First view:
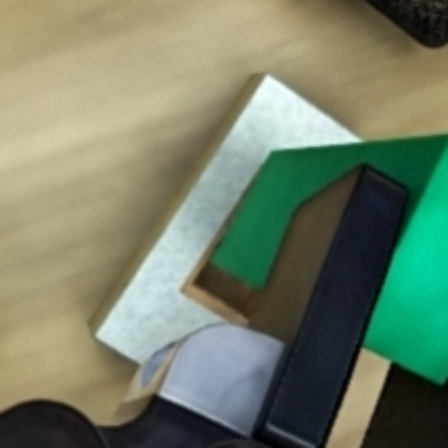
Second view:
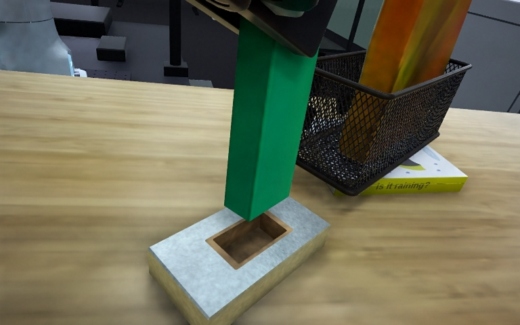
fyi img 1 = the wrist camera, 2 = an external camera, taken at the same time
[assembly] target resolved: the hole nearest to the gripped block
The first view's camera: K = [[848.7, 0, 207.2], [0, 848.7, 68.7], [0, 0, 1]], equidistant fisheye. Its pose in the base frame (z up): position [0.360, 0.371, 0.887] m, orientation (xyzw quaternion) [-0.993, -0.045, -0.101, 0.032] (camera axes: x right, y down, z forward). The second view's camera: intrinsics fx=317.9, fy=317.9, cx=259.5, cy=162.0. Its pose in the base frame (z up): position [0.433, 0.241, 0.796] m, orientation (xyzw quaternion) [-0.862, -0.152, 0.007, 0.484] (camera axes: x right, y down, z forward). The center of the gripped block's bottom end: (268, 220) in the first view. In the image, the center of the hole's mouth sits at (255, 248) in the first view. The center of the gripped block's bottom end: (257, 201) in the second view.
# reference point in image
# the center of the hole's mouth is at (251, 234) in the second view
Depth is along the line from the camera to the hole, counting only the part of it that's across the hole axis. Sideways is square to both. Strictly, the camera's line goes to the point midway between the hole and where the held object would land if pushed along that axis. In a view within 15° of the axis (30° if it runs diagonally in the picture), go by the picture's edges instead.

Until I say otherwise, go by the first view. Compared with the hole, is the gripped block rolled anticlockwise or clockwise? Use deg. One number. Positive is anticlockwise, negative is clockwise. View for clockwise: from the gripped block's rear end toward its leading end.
+4
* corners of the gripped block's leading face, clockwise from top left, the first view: (270, 148), (325, 180), (266, 292), (209, 261)
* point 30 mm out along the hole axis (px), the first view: (293, 270)
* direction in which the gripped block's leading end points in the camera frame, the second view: [-0.13, 0.87, 0.48]

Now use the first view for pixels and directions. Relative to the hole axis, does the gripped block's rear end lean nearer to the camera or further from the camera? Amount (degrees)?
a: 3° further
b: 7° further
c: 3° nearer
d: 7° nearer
c
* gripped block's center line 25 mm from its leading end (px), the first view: (301, 227)
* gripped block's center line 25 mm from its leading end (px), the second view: (265, 152)
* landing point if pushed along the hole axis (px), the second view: (254, 222)
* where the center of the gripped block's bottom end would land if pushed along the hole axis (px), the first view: (253, 214)

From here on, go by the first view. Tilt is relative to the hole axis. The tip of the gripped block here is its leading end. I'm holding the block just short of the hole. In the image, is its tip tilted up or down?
Down
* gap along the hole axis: 13.1 mm

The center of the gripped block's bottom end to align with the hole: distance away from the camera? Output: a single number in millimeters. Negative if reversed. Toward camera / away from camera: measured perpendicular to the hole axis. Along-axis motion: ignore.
+4.3

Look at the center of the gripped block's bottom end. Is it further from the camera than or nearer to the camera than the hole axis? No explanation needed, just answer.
nearer
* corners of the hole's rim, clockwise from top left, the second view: (212, 239), (261, 210), (287, 230), (238, 264)

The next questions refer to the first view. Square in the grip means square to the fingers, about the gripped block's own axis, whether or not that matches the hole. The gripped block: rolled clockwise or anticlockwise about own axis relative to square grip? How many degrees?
1° anticlockwise

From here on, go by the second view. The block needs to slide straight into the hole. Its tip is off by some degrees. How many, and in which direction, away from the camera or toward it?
4 degrees, toward the camera.

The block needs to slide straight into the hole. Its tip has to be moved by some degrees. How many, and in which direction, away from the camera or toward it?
4 degrees, away from the camera.
